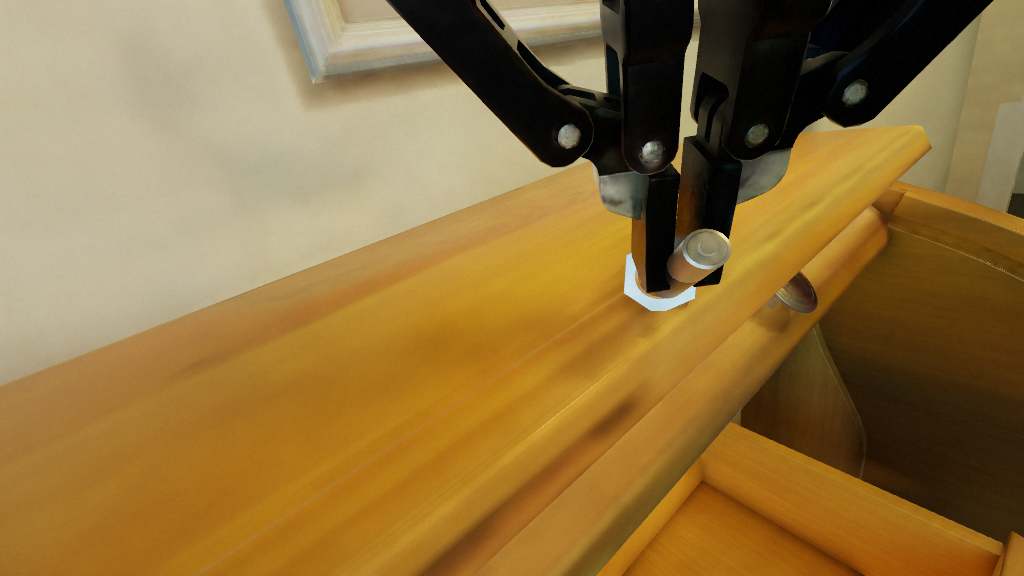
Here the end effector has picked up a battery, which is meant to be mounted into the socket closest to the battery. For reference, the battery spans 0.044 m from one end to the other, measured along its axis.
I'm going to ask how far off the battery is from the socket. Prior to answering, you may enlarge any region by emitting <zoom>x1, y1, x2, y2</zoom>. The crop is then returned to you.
<zoom>600, 220, 730, 350</zoom>
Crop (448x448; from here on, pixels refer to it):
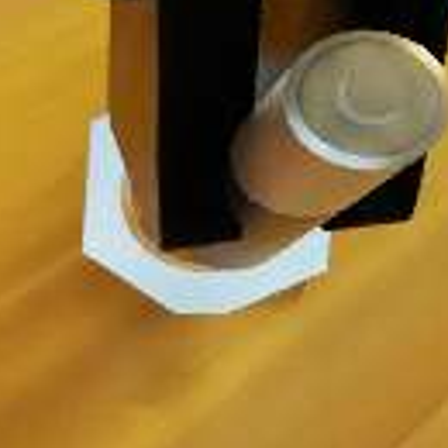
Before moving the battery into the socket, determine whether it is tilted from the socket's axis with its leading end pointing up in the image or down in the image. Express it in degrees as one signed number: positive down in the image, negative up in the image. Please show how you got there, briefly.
Leading end at (230, 221)
30 mm back along its center line: (316, 144)
If it were straight, that would be at (239, 245)
The difference has a component of 101.8 px up in the image
At about 13.16 px/mm, that's 101.8 / 13.16 = 7.7 mm
Its tail end leans asin(7.7 / 30) = 15° that way, so its leading end points down in the image
Answer: +15
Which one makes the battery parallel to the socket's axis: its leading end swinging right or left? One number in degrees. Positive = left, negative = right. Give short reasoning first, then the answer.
Leading end at (230, 221)
30 mm back along its center line: (316, 144)
If it were straight, that would be at (239, 245)
The difference has a component of 74.3 px right
At about 14.21 px/mm, that's 74.3 / 14.21 = 5.2 mm
Its tail end leans asin(5.2 / 30) = 10° that way, so its leading end points left
Answer: -10
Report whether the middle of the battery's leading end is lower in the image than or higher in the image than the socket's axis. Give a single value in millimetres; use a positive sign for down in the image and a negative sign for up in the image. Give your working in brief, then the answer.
Leading end at (230, 221), socket at (206, 194)
Gap along the axis ≈ 3.8 mm
Pushed straight in, it lands at (229, 219)
Its miss has a component of 24.6 px down in the image
Scale that way ≈ 10.09 px/mm
Offset = 24.6 / 10.09 = 2.4 mm
Answer: +2.4
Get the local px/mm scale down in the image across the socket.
10.1
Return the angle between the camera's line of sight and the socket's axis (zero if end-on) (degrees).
3 deg
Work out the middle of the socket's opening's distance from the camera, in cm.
14.9 cm
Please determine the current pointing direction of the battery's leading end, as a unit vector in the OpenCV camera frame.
[0.15, 0.19, 0.97]
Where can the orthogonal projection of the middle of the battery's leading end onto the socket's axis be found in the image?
(207, 196)
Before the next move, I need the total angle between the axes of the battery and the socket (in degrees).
18 deg
